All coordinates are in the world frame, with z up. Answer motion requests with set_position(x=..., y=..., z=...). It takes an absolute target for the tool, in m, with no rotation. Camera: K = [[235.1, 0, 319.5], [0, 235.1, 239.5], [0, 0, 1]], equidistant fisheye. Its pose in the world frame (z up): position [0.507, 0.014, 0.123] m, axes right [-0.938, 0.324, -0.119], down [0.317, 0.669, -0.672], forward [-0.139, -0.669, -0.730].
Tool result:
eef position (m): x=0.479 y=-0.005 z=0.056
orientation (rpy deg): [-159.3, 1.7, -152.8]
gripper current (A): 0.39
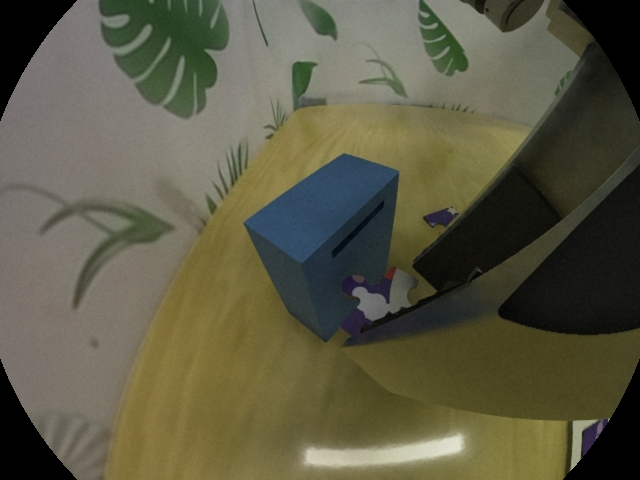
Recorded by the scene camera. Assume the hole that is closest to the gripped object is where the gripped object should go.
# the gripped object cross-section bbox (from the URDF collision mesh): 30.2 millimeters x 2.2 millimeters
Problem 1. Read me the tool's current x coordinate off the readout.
0.479 m

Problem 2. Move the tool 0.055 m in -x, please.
set_position(x=0.424, y=-0.005, z=0.056)
